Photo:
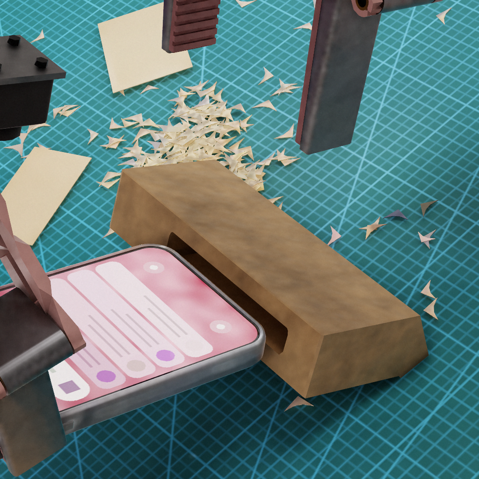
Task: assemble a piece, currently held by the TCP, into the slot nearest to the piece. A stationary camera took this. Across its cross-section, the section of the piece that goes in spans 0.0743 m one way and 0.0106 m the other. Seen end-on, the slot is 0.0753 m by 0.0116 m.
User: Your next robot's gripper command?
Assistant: Tilt the piece's back end 7° toward the top of the picture and 4° nearer to the camera, pivoting on its leading end. Shift the piece 2 mm toward the top of the picture and 2 mm nearer to the camera. Then guide it straight in.
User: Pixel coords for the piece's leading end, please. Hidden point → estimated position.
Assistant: (216,296)
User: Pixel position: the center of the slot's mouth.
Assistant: (224,291)
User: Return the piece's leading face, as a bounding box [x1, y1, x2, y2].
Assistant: [168, 243, 269, 352]
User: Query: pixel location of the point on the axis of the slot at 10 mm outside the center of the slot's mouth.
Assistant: (203,294)
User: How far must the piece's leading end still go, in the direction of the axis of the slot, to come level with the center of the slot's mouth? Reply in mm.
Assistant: 3 mm
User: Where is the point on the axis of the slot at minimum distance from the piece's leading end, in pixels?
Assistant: (218,292)
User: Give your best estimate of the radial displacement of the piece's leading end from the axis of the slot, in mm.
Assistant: 2 mm
